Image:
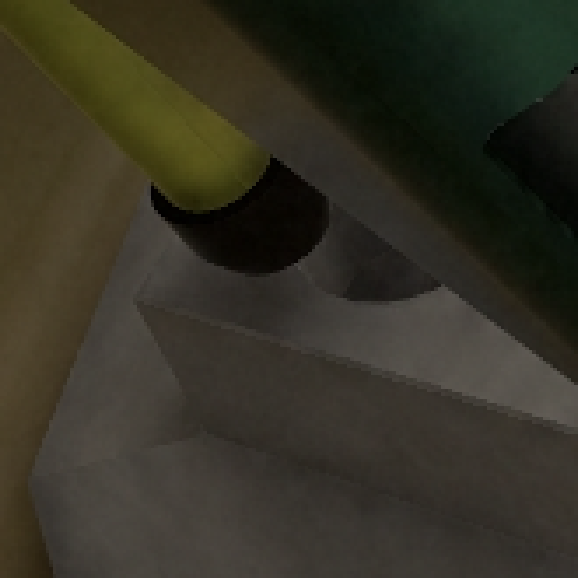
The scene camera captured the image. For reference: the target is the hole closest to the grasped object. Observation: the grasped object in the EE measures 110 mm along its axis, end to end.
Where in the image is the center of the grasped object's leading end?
(273, 229)
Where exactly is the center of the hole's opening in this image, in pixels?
(397, 214)
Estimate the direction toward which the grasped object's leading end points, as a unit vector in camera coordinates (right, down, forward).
[0.47, 0.57, 0.68]
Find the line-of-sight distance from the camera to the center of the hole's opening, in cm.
20.3 cm
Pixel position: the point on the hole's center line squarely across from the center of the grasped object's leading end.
(379, 168)
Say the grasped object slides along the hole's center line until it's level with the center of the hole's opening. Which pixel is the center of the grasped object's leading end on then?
(294, 274)
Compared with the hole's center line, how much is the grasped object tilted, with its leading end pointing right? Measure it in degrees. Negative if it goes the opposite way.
9
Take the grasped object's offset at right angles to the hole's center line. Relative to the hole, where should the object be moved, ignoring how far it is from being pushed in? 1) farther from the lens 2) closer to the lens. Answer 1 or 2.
1
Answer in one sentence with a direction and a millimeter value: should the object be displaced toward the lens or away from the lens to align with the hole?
It should be displaced 2 mm away from the lens.
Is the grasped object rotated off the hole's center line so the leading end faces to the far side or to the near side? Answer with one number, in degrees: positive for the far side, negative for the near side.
-6
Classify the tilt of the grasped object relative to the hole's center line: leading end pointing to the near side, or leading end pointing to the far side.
near side
